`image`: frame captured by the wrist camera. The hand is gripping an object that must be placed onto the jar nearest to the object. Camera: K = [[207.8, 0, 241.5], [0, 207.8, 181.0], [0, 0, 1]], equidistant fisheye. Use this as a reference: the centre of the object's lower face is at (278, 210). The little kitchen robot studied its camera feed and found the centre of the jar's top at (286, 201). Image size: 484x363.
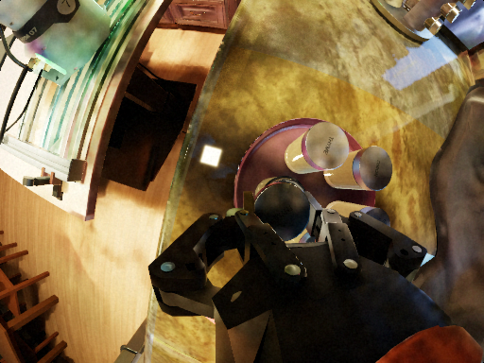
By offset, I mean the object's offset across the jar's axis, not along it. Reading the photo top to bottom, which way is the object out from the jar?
Toward the bottom
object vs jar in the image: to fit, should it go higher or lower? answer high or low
high
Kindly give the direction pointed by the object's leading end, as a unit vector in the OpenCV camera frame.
[-0.01, -0.01, 1.00]
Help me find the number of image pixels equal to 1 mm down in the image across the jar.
1.2
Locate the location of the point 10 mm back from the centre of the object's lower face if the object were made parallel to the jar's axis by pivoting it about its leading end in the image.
(281, 212)
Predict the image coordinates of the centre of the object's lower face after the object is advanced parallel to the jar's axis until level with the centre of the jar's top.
(275, 208)
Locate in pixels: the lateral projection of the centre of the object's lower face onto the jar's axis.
(290, 202)
